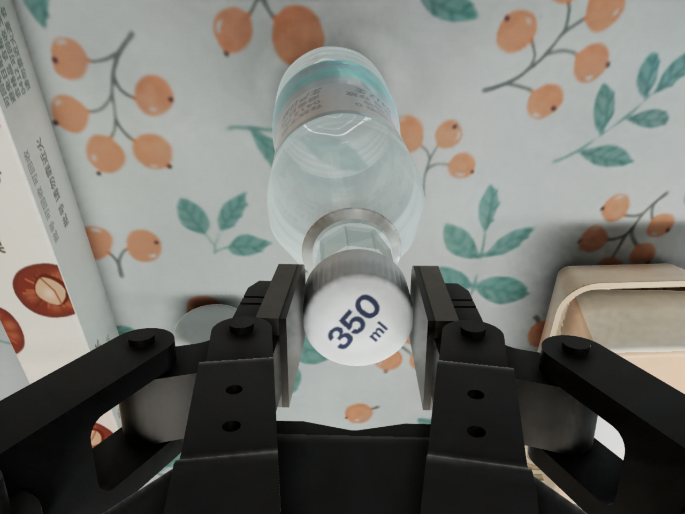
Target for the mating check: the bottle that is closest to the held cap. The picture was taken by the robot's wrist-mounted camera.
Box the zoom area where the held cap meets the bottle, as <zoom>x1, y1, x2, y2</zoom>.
<zoom>280, 190, 460, 370</zoom>
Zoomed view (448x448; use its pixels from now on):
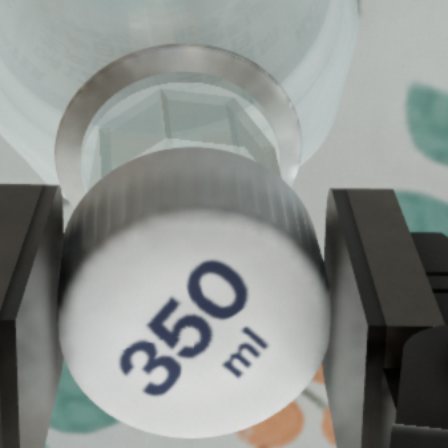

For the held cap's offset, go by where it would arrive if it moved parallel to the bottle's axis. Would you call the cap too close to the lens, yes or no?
Yes

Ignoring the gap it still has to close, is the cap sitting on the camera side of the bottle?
Yes

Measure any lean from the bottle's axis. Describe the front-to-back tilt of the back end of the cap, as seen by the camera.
Leaning toward the camera
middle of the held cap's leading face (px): [189, 261]
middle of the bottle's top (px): [187, 219]
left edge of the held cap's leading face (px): [61, 276]
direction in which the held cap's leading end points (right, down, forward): [-0.03, -0.46, 0.89]
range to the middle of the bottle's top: 17.6 cm
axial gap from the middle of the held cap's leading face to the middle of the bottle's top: 11 mm
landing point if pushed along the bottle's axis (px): [181, 203]
